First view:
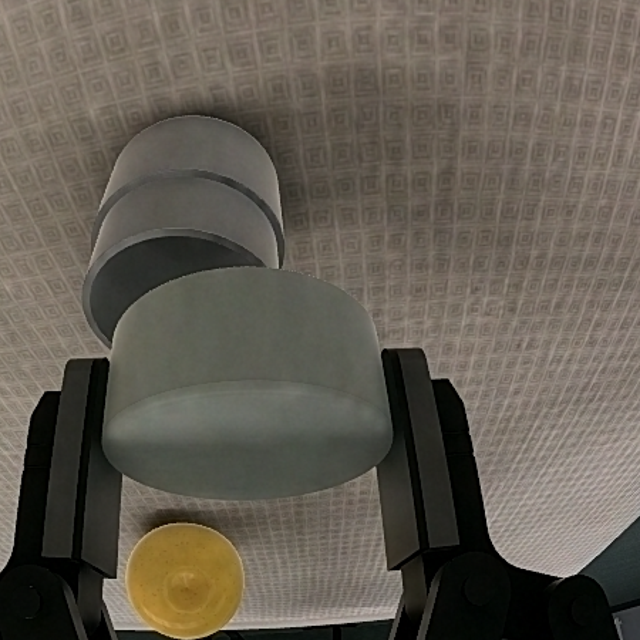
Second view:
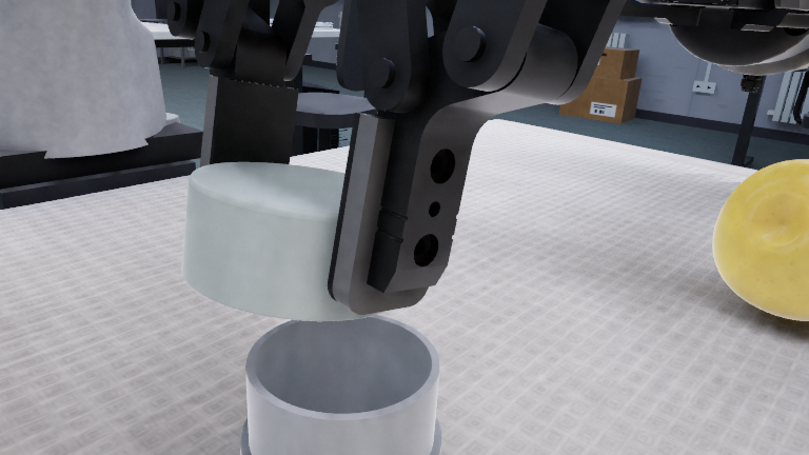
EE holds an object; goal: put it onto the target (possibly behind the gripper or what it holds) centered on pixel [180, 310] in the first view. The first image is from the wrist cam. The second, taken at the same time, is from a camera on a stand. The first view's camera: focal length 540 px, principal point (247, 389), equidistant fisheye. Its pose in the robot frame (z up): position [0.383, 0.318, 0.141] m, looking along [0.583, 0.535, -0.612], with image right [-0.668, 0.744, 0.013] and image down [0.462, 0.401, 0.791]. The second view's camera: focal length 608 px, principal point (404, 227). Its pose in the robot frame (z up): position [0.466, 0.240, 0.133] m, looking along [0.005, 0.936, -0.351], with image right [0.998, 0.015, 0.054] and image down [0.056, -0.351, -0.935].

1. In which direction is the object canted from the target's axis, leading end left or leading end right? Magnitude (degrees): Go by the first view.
left, 1 degree
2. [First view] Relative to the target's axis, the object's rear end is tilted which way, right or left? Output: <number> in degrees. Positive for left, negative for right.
-1
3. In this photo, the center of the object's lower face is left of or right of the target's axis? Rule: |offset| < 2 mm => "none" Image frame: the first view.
right
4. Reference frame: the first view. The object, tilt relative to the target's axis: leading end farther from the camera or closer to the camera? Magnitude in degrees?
closer, 9 degrees
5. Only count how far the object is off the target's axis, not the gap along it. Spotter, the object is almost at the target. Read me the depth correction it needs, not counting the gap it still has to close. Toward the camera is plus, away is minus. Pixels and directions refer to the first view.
-5 mm
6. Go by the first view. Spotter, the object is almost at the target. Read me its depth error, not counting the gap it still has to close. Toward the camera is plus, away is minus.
+5 mm
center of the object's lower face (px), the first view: (245, 353)
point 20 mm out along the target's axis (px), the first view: (174, 381)
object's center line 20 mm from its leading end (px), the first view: (247, 448)
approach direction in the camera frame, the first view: [-0.01, -0.79, 0.61]
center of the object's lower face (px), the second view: (296, 276)
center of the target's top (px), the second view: (344, 357)
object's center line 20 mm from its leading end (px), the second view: (307, 194)
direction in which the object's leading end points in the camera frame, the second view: [-0.16, 0.96, 0.24]
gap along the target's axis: 17 mm
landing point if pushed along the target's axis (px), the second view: (297, 337)
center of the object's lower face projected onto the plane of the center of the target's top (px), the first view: (244, 296)
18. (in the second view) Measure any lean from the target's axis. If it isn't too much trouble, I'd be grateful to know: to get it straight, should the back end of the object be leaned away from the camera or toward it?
Toward
